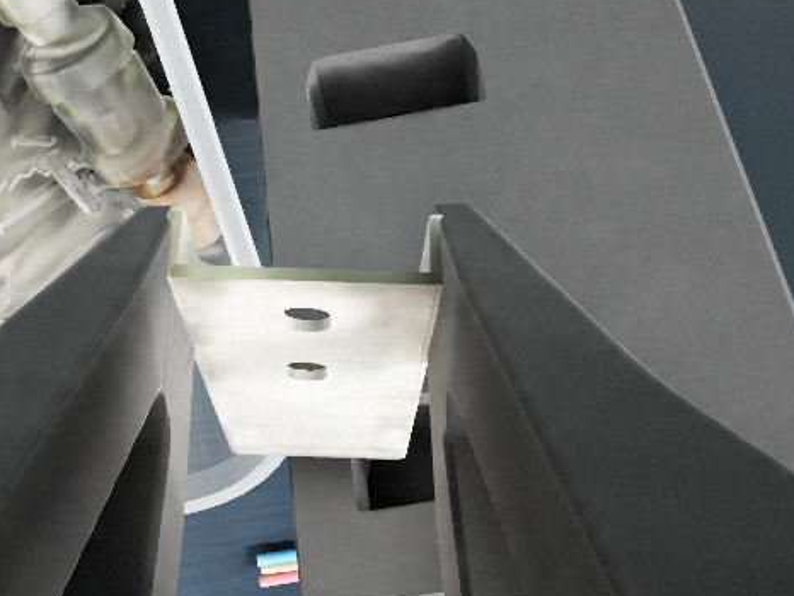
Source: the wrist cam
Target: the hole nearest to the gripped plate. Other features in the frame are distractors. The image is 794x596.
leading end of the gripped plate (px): (319, 424)
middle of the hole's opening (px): (456, 440)
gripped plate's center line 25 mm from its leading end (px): (315, 359)
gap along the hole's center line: 0.68 cm
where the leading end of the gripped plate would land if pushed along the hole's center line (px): (328, 443)
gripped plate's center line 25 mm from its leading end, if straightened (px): (278, 336)
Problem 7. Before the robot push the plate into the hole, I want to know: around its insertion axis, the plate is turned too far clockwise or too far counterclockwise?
Too far clockwise
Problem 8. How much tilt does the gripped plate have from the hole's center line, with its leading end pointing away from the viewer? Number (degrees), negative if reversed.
7.9
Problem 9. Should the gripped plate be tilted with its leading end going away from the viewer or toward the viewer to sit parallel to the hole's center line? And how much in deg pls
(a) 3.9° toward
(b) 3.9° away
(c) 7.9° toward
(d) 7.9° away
c
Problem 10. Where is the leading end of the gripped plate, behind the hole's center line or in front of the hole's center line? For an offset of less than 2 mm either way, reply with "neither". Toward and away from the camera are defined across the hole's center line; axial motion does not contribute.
behind
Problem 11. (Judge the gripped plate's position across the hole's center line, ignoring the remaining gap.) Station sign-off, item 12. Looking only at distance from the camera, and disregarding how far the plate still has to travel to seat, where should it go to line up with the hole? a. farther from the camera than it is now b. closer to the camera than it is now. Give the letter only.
b
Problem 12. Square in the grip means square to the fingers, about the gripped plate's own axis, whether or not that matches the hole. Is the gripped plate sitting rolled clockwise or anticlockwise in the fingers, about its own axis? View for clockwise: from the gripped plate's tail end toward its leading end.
clockwise
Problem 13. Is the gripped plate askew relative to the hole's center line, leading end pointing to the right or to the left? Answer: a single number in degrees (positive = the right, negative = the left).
-6.6
